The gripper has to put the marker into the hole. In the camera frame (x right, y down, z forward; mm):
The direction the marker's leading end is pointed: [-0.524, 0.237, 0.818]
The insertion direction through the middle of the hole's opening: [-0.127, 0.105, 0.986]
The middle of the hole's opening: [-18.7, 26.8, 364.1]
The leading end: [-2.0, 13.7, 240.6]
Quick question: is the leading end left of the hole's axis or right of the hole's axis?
right

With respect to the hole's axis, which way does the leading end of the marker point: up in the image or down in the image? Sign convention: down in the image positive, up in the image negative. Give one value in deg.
9

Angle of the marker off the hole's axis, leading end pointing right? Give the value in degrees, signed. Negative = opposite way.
-24
